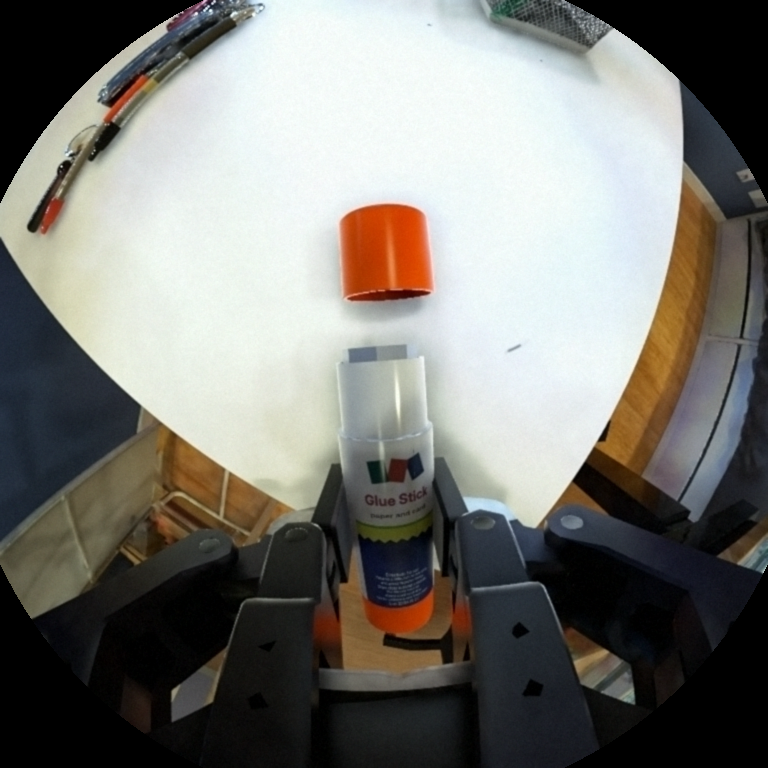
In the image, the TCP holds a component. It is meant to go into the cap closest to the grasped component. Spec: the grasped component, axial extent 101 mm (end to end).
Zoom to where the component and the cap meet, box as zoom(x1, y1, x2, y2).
zoom(70, 160, 520, 610)
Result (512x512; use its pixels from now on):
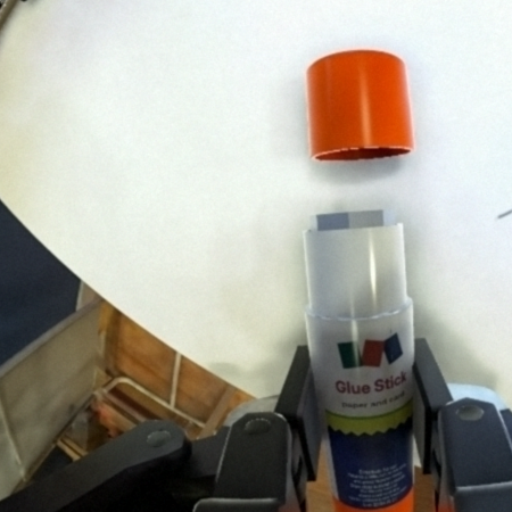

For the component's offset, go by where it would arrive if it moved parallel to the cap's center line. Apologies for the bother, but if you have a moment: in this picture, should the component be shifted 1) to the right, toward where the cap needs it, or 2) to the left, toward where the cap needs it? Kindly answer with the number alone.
1

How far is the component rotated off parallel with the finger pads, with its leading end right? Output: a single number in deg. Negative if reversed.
0

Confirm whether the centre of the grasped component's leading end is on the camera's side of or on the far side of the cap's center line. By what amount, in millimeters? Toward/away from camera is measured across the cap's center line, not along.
Hard to tell from this view: probably between 14.0 mm to the camera's side and 3.0 mm to the camera's side. A closer look or another angle would help.

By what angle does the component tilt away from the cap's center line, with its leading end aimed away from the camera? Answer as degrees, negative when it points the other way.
4

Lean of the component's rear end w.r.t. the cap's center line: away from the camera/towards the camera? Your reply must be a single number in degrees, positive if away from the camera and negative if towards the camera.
-4
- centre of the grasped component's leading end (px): [351, 212]
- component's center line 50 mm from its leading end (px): [365, 395]
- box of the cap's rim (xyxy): [314, 147, 411, 160]
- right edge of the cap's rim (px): [410, 151]
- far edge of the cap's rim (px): [362, 159]
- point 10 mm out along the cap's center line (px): [365, 191]
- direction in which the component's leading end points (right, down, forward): [-0.07, -0.99, -0.11]
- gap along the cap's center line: 14.9 mm
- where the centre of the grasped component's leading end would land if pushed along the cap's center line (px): [346, 152]
